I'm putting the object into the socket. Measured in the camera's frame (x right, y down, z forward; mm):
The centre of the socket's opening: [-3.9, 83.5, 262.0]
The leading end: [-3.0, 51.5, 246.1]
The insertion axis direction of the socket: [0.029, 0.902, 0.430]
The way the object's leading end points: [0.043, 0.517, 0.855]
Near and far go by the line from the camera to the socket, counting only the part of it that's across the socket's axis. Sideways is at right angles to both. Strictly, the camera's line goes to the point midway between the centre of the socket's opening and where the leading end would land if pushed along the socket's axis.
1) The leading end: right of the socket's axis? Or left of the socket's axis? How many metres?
0.0020 m right

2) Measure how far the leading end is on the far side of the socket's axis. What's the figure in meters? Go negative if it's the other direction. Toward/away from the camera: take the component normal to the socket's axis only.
-0.0007

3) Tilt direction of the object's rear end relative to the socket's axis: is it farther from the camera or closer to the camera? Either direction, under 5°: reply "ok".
closer

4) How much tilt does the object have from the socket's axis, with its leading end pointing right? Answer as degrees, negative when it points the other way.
2
